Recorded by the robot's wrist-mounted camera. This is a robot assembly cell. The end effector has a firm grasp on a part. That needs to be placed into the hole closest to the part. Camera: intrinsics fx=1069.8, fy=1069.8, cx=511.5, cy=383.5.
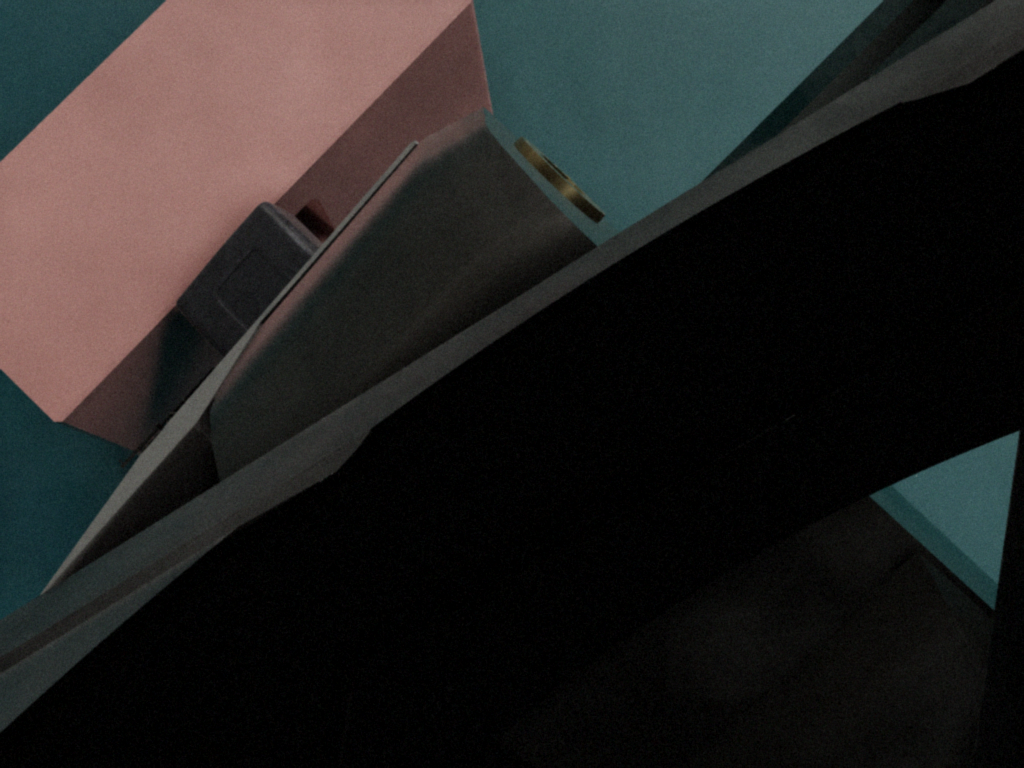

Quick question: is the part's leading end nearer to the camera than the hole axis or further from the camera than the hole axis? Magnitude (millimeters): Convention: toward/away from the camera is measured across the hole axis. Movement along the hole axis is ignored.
14.1 mm nearer
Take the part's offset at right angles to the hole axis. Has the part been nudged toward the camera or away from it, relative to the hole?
Toward it
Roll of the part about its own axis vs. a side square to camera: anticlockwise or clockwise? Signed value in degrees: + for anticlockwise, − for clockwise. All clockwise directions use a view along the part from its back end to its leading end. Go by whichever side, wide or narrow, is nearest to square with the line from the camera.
13
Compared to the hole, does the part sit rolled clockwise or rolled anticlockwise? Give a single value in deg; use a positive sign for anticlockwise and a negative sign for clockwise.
14
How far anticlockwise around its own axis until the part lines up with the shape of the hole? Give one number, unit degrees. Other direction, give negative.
-14
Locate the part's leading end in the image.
[233, 256]
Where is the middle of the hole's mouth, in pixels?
[272, 271]
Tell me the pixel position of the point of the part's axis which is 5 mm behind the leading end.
[259, 283]
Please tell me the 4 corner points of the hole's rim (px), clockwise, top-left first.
[315, 194], [338, 232], [231, 344], [197, 316]
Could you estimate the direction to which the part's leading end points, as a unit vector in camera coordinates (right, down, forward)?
[-0.70, -0.68, 0.21]
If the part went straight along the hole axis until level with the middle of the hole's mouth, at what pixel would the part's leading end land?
[225, 250]
